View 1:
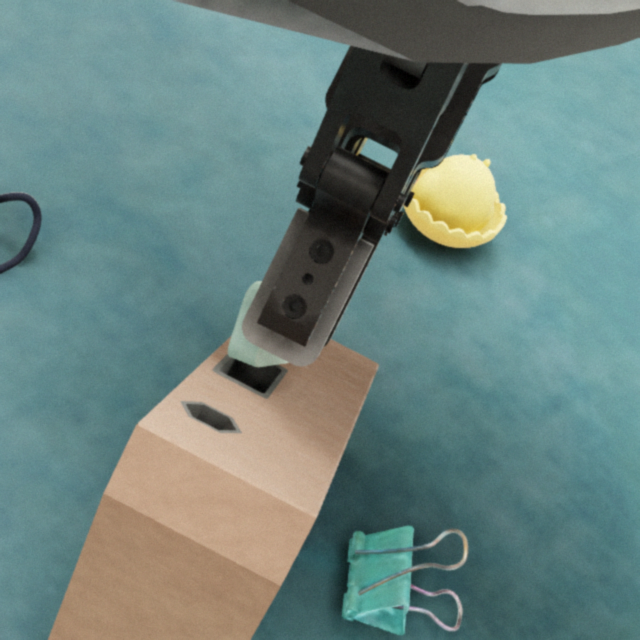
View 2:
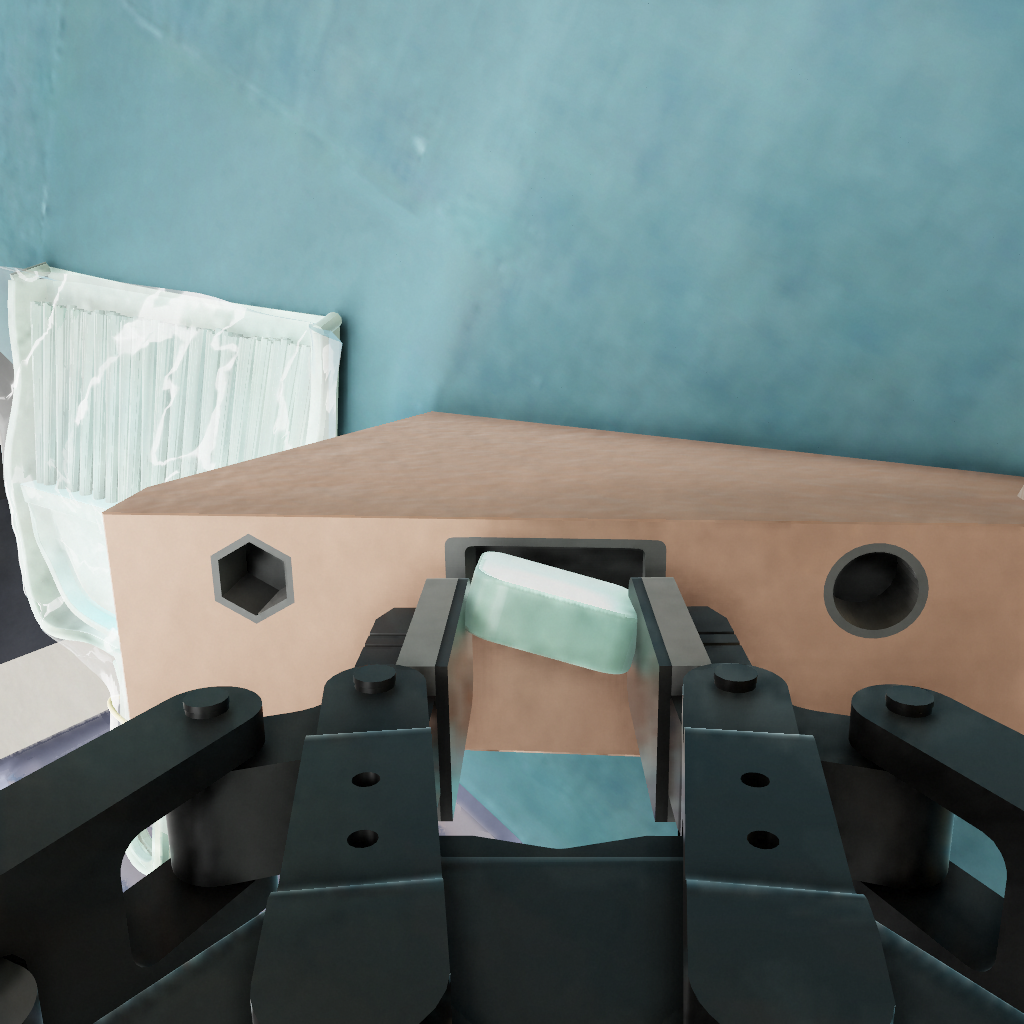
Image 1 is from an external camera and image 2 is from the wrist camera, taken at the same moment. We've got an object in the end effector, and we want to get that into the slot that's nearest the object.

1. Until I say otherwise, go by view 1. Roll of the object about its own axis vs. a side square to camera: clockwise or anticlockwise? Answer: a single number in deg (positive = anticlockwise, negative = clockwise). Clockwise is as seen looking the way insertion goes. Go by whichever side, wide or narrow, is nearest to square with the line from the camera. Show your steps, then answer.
Across its leading end, its midline runs from [244, 353] to [274, 365]
Square to the camera, that would run from [242, 354] to [275, 364]
So it's rolled about 22° clockwise
Answer: -22
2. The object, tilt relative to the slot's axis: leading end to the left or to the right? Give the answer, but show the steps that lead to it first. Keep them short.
Leading end at [259, 359]
10 mm back along its center line: [269, 325]
If it were straight, that would be at [274, 328]
The difference has a component of 5.7 px to the left
At about 3.58 px/mm, that's 5.7 / 3.58 = 1.6 mm
Its back end leans asin(1.6 / 10) = 9° that way, so its leading end points to the right
Answer: right
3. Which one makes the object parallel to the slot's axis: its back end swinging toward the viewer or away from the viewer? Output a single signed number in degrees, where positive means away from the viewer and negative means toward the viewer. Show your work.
If it were straight, the object would be seen about 75° from end-on
It's seen about 80° from end-on
Its back end leans 80 - 75 = 5° away from the viewer, so its leading end points toward the viewer
Answer: -5
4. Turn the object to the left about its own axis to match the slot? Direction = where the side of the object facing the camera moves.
no
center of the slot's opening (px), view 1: [251, 370]
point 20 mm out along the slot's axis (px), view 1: [282, 308]
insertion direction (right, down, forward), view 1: [-0.44, 0.87, 0.21]
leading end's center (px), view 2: [552, 596]
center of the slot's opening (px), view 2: [554, 585]
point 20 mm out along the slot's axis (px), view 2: [546, 630]
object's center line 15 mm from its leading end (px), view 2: [553, 615]
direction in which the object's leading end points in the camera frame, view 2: [0.03, -0.11, 0.99]
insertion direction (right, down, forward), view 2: [0.10, -0.27, 0.96]
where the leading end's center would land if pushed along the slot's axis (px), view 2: [553, 588]
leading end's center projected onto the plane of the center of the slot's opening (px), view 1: [253, 371]
